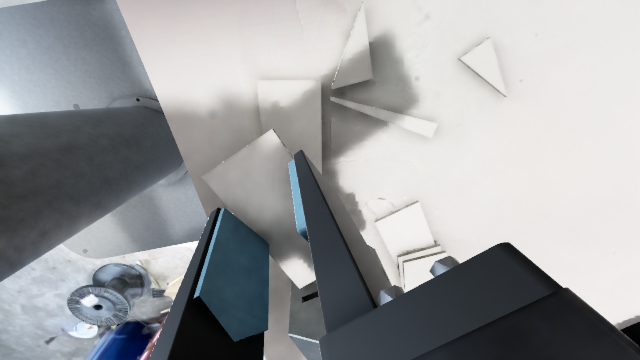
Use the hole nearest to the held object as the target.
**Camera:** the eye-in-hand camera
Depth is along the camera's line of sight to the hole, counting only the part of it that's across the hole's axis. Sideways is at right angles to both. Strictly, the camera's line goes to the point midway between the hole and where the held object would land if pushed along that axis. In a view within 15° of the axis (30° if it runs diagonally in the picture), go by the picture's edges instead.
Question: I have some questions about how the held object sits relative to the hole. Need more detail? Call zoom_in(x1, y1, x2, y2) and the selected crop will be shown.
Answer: zoom_in(200, 110, 450, 360)
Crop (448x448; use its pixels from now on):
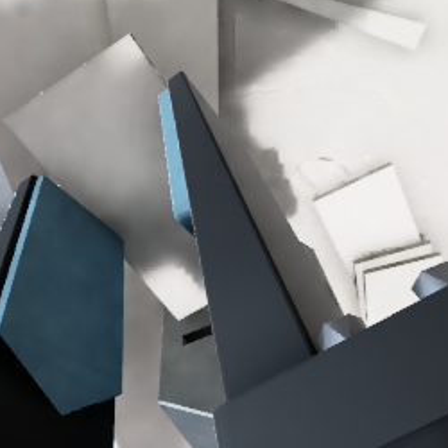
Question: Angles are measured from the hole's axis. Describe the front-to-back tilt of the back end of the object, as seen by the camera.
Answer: Leaning away from the camera
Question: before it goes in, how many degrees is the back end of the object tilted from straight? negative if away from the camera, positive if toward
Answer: -5°
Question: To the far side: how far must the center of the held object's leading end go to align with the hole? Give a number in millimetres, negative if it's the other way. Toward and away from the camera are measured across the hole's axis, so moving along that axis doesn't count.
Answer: -4.0
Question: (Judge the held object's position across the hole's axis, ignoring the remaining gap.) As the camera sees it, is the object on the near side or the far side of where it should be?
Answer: the far side
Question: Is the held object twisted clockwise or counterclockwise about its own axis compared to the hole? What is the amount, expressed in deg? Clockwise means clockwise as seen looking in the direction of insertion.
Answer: 0°
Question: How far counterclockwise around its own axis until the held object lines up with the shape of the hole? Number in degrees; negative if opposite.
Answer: 0
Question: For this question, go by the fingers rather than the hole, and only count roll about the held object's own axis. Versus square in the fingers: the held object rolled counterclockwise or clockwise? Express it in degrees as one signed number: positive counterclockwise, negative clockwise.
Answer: 1
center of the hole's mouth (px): [242, 316]
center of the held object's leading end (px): [231, 288]
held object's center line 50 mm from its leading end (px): [124, 151]
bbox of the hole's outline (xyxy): [182, 287, 306, 346]
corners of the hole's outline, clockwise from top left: [182, 335], [303, 287], [306, 296], [182, 346]
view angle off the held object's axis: 54°
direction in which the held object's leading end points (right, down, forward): [0.54, 0.79, 0.30]
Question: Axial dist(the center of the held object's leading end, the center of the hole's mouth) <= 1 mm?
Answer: no
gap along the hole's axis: 7.0 mm
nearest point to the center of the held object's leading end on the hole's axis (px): [233, 299]
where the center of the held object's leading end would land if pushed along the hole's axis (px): [241, 305]
